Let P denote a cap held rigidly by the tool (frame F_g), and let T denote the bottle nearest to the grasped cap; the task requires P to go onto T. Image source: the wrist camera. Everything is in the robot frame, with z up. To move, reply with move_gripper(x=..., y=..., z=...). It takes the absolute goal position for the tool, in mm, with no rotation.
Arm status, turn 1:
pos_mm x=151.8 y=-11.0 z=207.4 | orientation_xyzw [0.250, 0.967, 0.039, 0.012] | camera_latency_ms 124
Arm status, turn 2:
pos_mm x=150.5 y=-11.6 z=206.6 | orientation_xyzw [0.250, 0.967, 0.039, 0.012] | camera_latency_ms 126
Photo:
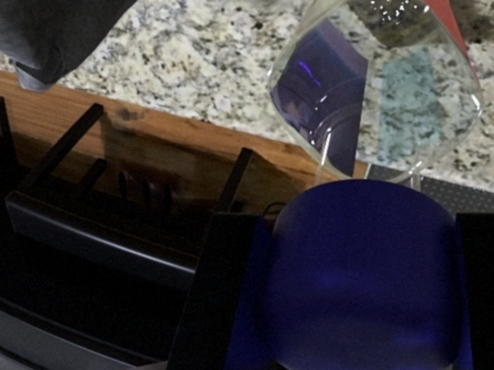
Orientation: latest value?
[0.250, 0.967, 0.039, 0.012]

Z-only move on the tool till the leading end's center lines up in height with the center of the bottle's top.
move_gripper(x=150.5, y=-11.6, z=174.9)
